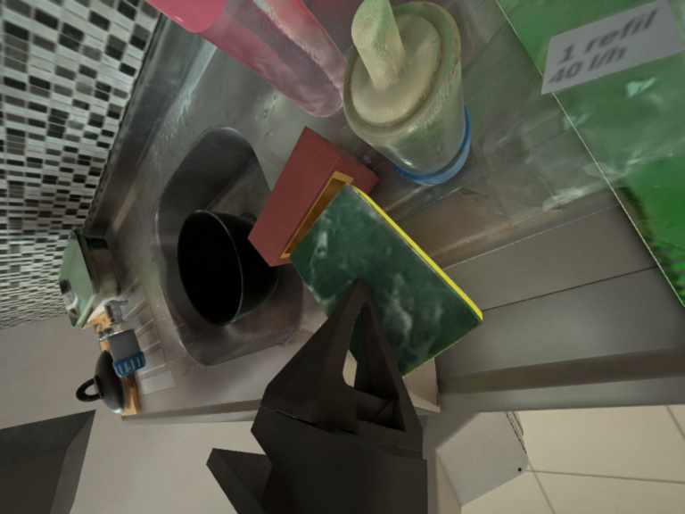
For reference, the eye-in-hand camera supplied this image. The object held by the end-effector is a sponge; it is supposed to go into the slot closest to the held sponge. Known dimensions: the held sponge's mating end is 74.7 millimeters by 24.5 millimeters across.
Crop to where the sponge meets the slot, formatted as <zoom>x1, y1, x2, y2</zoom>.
<zoom>220, 80, 520, 380</zoom>
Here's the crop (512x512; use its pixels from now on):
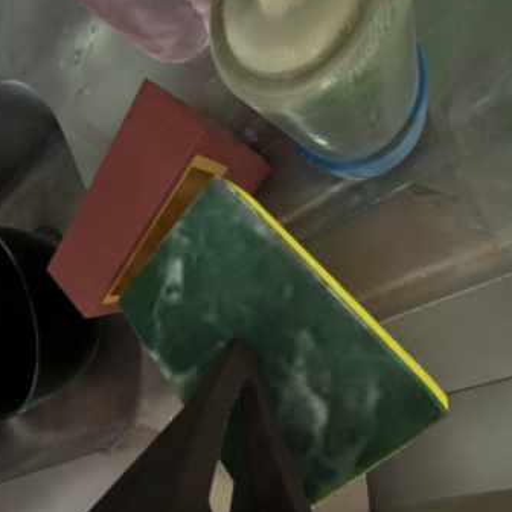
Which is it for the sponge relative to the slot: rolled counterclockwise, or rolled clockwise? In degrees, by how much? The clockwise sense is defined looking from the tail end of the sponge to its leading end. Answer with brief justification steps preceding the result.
Across its leading end, its midline runs from (132, 300) to (228, 180)
Matched to the slot, that would run from (135, 300) to (225, 179)
So it's rolled about 4° clockwise
Final answer: 4° clockwise
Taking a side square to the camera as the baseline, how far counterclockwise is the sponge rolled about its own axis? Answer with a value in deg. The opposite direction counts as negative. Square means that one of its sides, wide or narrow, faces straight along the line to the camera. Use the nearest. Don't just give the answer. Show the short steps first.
Across its leading end, its midline runs from (132, 300) to (228, 180)
Square to the camera, that would run from (114, 296) to (239, 194)
So it's rolled about 22° counterclockwise
Final answer: 22
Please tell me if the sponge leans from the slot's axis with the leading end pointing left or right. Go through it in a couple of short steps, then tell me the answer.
Leading end at (176, 245)
50 mm back along its center line: (243, 328)
If it were straight, that would be at (252, 324)
The difference has a component of 9.6 px left
At about 2.43 px/mm, that's 9.6 / 2.43 = 4.0 mm
Its tail end leans asin(4.0 / 50) = 5° that way, so its leading end points right
Final answer: right
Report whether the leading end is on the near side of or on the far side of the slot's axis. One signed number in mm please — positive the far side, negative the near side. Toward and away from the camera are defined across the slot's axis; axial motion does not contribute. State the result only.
-8.3
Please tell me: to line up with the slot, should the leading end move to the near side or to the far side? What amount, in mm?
8.3 mm to the far side
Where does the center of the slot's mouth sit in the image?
(163, 238)
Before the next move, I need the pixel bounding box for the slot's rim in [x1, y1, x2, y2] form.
[108, 165, 220, 296]
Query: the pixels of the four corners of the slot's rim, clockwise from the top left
(191, 165), (220, 176), (141, 291), (108, 296)
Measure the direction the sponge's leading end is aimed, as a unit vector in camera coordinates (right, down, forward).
[-0.58, -0.73, 0.37]
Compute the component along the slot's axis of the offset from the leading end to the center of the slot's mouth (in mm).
11.8
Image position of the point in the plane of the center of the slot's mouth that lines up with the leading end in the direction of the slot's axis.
(160, 228)
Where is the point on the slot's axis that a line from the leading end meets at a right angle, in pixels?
(178, 254)
